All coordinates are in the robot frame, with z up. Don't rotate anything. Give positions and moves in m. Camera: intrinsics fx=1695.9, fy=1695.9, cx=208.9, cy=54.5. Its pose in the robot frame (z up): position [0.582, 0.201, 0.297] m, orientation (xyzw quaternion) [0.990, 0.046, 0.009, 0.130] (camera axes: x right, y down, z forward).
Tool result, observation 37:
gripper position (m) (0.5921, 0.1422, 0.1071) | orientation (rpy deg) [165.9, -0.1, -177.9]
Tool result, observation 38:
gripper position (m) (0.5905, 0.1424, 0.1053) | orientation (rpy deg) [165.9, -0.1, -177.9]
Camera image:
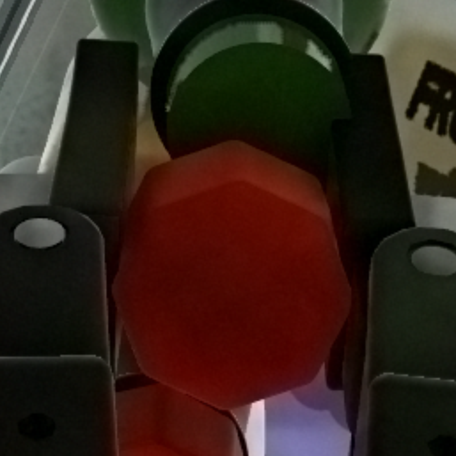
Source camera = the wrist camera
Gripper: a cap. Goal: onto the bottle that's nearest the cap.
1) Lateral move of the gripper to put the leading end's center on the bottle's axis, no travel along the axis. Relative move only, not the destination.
(0.0024, 0.0120, 0.0000)
